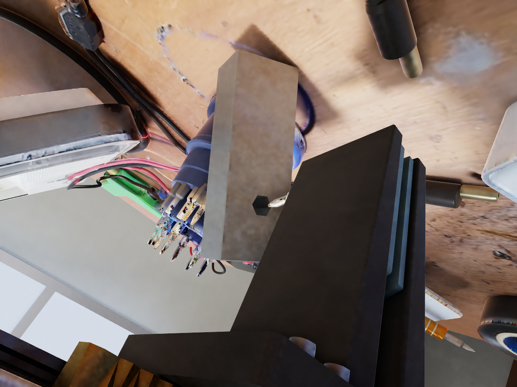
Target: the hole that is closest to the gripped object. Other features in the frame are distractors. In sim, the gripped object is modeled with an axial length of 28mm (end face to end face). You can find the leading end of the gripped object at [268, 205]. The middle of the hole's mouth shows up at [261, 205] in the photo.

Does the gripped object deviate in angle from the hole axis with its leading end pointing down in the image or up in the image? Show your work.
Leading end at [268, 205]
10 mm back along its center line: [290, 197]
If it were straight, that would be at [283, 204]
The difference has a component of 5.4 px up in the image
At about 3.1 px/mm, that's 5.4 / 3.1 = 1.7 mm
Its rear end leans asin(1.7 / 10) = 10° that way, so its leading end points down in the image
Final answer: down
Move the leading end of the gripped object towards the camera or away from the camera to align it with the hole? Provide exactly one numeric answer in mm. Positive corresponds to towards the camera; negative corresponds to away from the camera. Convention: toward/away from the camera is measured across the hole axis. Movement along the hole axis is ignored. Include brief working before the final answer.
Leading end at [268, 205], hole at [261, 205]
Gap along the axis ≈ 3.0 mm
Pushed straight in, it lands at [264, 206]
Its miss has a component of 2.6 px away from the camera
Scale that way ≈ 2.53 px/mm
Offset = 2.6 / 2.53 = 1.0 mm
Final answer: 1.0
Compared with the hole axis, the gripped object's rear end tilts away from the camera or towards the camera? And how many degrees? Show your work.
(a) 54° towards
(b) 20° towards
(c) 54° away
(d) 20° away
If it were straight, the gripped object would be seen about 29° from end-on
It's seen about 49° from end-on
Its rear end leans 49 - 29 = 20° away from the camera, so its leading end points towards the camera
Final answer: d
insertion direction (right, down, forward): [-0.46, 0.08, 0.89]
